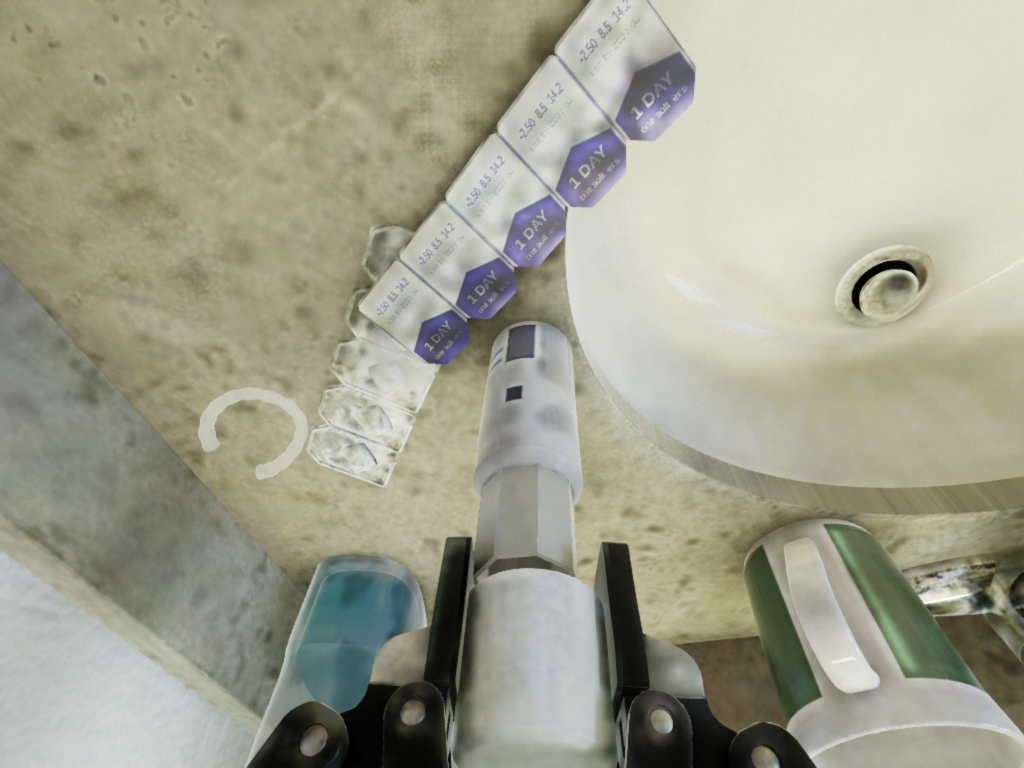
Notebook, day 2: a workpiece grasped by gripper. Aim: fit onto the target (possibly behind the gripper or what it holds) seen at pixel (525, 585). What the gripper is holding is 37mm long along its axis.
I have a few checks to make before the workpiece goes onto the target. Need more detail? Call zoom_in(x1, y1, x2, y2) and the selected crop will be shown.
zoom_in(340, 448, 660, 768)
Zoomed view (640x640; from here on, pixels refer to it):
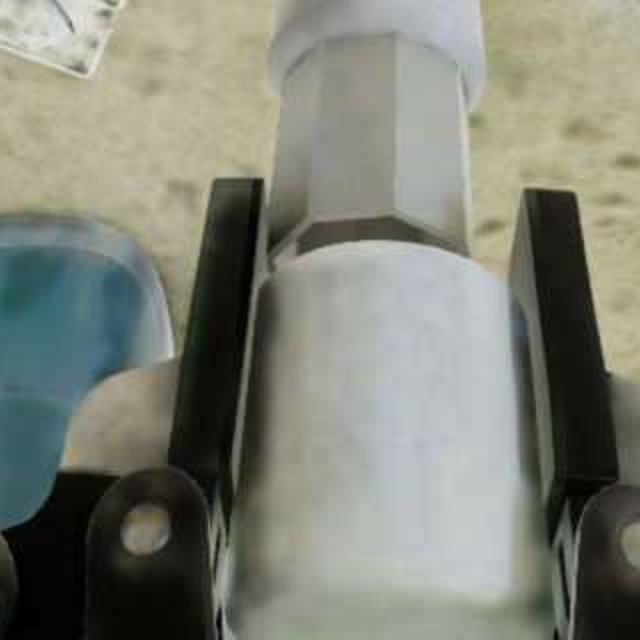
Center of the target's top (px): (370, 275)
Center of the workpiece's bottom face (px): (388, 311)
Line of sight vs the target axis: 57°
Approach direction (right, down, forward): [0.05, -0.59, 0.81]
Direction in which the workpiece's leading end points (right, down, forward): [0.05, -0.60, 0.80]
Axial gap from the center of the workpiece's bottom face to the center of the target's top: 7.5 mm
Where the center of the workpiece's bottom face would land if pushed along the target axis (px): (389, 260)
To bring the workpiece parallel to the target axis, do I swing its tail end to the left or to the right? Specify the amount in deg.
0°
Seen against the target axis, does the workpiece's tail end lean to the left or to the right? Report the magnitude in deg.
0°
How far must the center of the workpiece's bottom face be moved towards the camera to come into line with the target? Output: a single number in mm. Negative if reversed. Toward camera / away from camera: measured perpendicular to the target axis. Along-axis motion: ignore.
-3.6
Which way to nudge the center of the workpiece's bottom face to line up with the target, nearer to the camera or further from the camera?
Further
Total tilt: 1°
